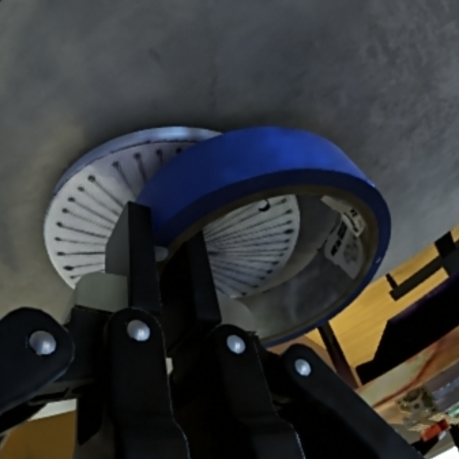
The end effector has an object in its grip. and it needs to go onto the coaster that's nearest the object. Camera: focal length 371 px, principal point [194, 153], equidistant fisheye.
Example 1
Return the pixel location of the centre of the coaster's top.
[174, 250]
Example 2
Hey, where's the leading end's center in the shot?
[248, 236]
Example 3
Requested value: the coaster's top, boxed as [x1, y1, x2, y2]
[43, 136, 300, 320]
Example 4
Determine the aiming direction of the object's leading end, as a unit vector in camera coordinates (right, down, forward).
[-0.17, -0.50, 0.85]
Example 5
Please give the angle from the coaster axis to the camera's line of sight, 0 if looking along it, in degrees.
47°
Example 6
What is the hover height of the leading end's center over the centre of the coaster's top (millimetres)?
3.8 mm
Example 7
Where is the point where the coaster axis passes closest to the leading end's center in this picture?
[174, 257]
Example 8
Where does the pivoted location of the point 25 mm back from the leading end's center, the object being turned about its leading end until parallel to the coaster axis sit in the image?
[264, 287]
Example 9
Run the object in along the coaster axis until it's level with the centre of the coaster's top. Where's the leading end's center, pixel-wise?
[246, 230]
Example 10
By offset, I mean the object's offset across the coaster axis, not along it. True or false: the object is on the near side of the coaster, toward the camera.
True
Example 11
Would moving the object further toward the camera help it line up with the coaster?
No
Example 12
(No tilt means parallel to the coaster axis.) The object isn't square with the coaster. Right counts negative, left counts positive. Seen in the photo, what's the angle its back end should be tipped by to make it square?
3°
